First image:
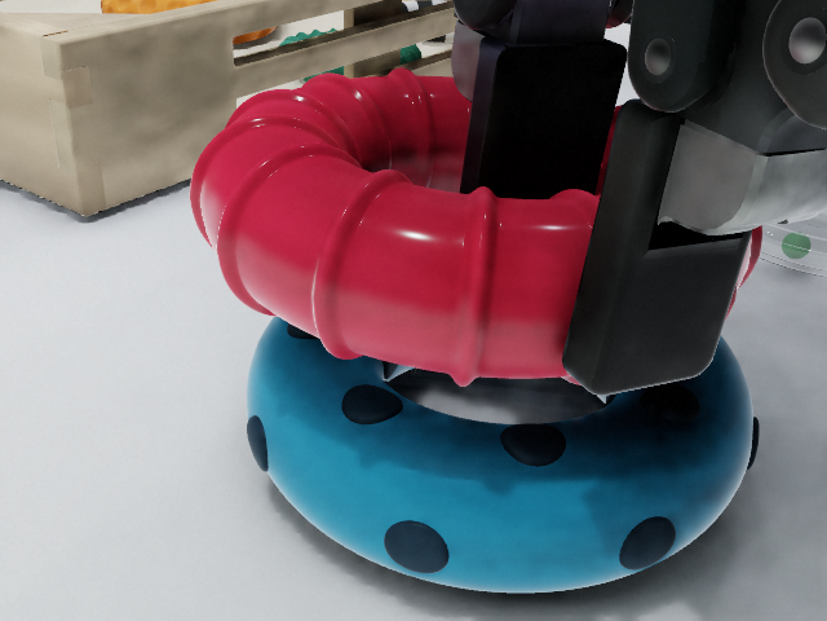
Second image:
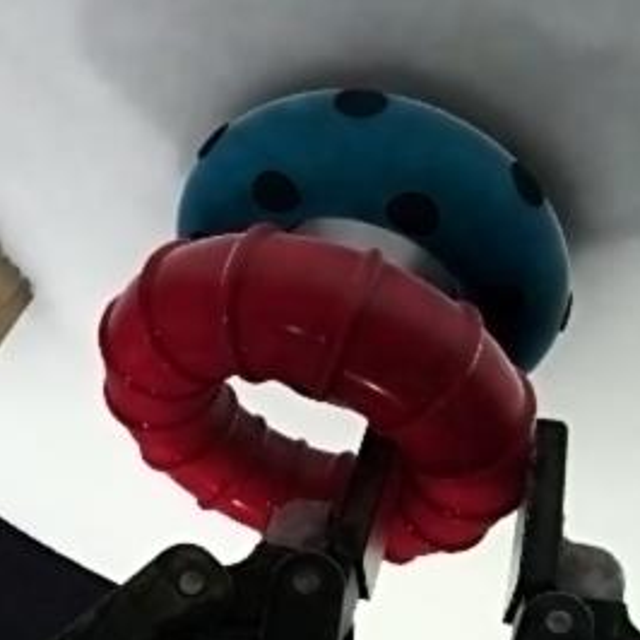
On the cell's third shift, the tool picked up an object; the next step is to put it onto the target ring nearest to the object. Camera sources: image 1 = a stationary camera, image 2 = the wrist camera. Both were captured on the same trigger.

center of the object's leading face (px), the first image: (464, 275)
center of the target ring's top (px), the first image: (501, 320)
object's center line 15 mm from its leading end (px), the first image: (474, 198)
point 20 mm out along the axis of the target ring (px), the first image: (510, 224)
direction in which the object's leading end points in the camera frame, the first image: [-0.09, 0.88, 0.46]
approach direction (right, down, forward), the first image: [-0.03, 0.87, 0.49]
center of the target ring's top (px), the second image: (348, 321)
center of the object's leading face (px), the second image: (328, 373)
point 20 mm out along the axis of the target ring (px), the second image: (323, 393)
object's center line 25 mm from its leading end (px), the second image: (292, 464)
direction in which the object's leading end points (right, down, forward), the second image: [0.20, -0.59, 0.78]
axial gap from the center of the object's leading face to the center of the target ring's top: 10 mm
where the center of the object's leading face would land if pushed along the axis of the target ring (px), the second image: (340, 340)
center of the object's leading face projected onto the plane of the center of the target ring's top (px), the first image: (461, 322)
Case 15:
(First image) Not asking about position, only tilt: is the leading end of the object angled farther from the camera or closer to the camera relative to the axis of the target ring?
closer
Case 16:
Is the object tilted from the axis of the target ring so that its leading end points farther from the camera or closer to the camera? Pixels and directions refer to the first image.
closer
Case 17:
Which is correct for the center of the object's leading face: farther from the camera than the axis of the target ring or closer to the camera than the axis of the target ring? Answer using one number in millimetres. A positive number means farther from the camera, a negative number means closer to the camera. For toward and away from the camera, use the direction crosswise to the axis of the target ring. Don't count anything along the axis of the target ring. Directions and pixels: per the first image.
-2
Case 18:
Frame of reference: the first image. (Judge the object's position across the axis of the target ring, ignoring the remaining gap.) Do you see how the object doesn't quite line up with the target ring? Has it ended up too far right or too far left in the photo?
It's ended up too far left.
